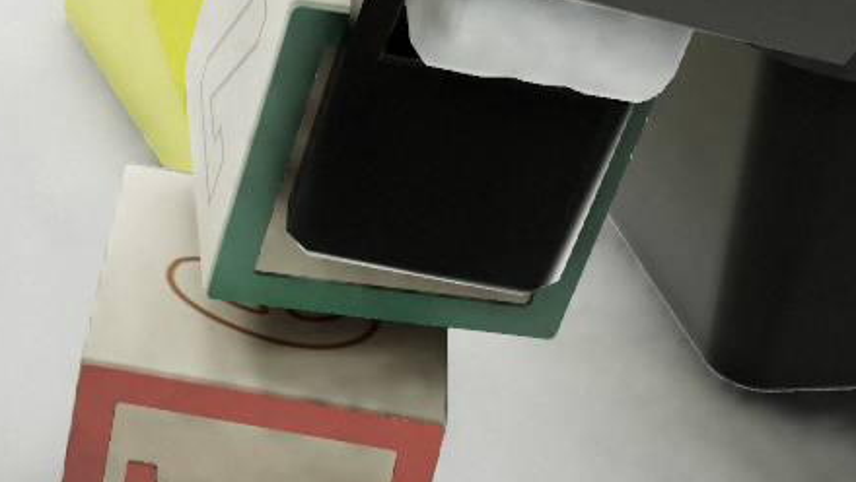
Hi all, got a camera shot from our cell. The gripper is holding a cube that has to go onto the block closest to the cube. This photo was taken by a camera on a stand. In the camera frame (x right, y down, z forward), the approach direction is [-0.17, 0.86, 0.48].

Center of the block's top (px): [277, 283]
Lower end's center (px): [361, 197]
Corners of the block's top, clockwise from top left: [125, 157], [451, 215], [450, 427], [77, 361]
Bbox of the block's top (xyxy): [77, 157, 451, 427]
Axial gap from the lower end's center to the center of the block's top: 6.1 mm
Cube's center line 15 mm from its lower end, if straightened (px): [394, 47]
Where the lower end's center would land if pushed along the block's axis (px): [348, 256]

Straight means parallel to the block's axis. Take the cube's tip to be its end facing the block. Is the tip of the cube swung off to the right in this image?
No.

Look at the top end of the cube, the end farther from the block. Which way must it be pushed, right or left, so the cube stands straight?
Left

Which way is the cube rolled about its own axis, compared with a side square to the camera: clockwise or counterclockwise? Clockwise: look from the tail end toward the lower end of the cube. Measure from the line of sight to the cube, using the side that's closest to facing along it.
Counterclockwise

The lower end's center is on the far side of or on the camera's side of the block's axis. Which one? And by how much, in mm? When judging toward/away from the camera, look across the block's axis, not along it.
Far side, 6.3 mm

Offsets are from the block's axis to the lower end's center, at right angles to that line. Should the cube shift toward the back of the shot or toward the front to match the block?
Toward the front

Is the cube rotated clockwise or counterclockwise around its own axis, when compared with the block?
Counterclockwise

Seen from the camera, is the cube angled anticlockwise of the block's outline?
Yes

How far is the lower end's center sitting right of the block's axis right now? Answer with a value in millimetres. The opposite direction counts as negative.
5.4

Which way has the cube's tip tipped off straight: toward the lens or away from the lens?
Away from the lens, by 6°.

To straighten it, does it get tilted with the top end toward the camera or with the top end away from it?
Top away
